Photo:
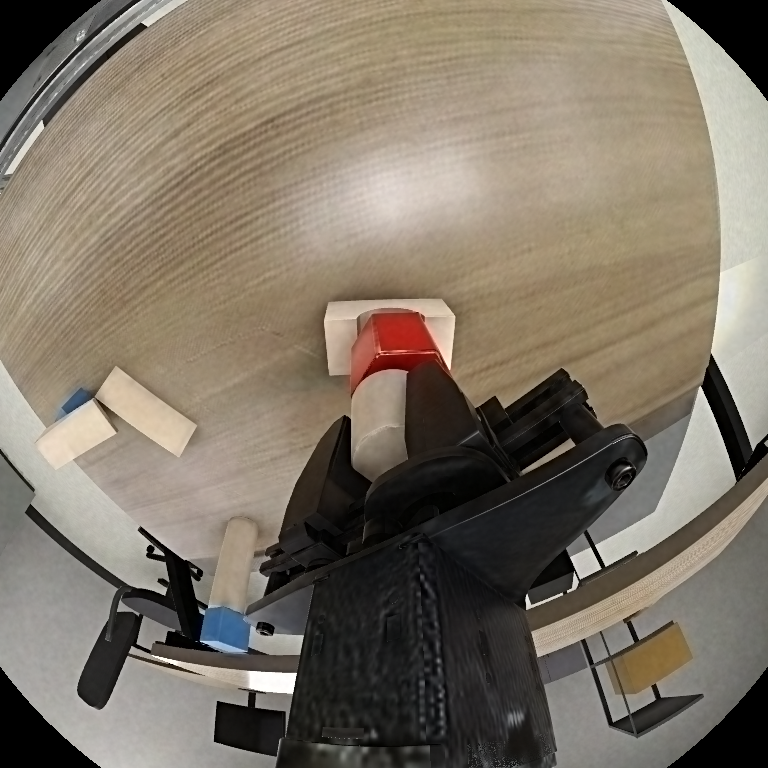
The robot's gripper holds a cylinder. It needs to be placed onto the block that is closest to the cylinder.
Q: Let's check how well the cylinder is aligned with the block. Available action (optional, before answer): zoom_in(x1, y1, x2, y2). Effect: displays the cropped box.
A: zoom_in(280, 280, 520, 520)
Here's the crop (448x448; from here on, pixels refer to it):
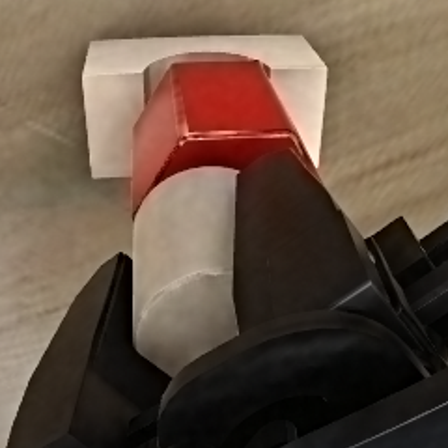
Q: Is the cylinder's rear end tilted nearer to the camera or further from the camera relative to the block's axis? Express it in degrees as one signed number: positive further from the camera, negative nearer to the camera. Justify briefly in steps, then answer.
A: Leading end at (207, 229)
30 mm back along its center line: (224, 337)
If it were straight, that would be at (226, 338)
The difference has a component of 0.7 px nearer to the camera
At about 4.37 px/mm, that's 0.7 / 4.37 = 0.2 mm
Its rear end leans asin(0.2 / 30) = 0° that way
Final answer: 0
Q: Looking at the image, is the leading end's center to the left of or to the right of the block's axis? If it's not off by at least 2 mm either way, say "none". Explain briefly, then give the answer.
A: Leading end at (207, 229), block at (235, 217)
Gap along the axis ≈ 2.9 mm
Pushed straight on, it lands at (206, 221)
Its miss has a component of 29.1 px to the left
Scale that way ≈ 4.99 px/mm
Offset = 29.1 / 4.99 = 5.8 mm
Final answer: left
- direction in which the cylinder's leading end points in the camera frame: [-0.07, -0.52, 0.85]
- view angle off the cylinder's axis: 35°
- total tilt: 0°
